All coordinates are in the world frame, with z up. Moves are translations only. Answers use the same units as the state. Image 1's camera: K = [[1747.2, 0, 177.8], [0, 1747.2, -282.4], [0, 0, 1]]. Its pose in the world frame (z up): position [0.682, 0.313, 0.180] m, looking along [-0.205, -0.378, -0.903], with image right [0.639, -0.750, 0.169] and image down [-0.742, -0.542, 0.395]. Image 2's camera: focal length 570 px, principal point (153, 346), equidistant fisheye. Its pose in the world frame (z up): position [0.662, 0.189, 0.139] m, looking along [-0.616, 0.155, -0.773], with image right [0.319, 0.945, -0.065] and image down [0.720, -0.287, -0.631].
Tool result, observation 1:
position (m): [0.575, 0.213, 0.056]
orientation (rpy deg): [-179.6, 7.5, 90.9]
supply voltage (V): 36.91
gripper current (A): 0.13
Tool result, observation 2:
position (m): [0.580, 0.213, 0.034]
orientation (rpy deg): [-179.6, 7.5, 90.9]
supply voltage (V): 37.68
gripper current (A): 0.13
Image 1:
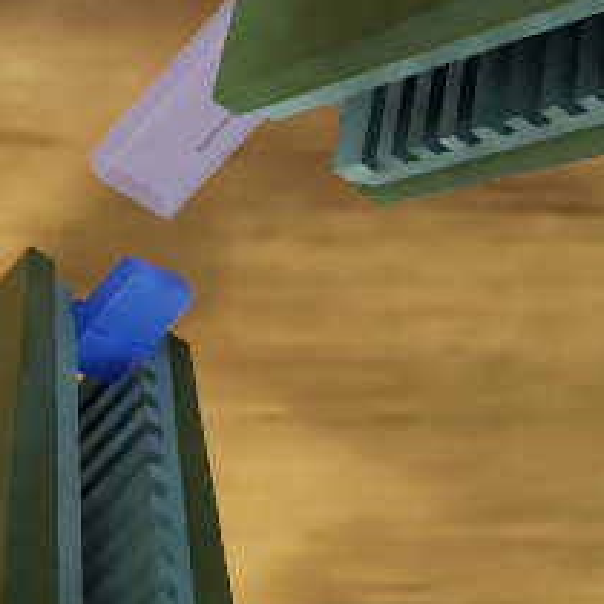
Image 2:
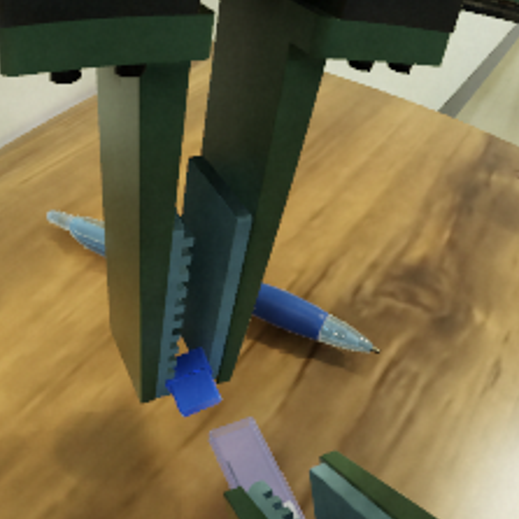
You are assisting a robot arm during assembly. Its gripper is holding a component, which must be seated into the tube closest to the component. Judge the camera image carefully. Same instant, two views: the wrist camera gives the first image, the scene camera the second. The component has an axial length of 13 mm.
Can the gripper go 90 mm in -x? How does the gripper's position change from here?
[-0.090, 0.000, 0.000]
